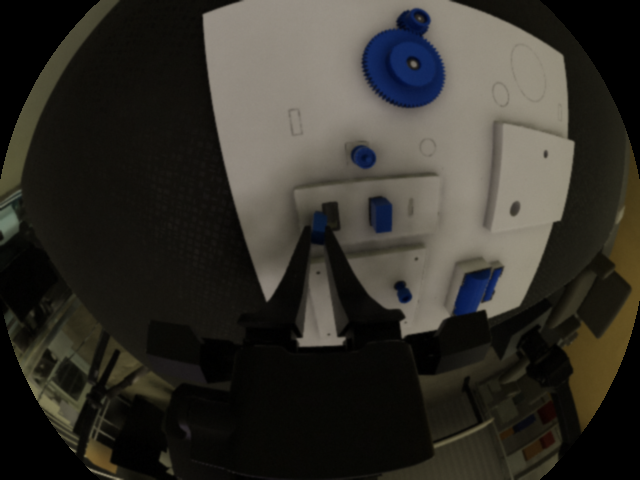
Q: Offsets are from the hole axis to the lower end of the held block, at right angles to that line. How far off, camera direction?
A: 2.4 mm too far from the camera.
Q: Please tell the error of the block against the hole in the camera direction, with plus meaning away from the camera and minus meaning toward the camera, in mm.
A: +2.4 mm
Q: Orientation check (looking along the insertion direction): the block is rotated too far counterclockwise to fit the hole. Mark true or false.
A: False
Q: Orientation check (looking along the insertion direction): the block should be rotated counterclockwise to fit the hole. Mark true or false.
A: True
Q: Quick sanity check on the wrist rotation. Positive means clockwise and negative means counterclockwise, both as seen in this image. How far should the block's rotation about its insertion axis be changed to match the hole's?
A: -19°
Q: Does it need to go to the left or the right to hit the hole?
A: right
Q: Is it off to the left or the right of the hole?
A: left
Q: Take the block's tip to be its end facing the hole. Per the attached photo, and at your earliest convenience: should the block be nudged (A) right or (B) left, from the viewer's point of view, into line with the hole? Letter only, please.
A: A
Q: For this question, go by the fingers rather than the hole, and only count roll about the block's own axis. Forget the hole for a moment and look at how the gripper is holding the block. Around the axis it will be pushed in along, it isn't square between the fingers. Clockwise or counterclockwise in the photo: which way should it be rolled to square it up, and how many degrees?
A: counterclockwise, 12 degrees
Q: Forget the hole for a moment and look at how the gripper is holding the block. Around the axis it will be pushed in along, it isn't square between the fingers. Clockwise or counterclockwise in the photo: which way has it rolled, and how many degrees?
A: clockwise, 12 degrees
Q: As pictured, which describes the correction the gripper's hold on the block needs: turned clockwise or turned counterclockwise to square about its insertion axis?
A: It needs to be turned counterclockwise.
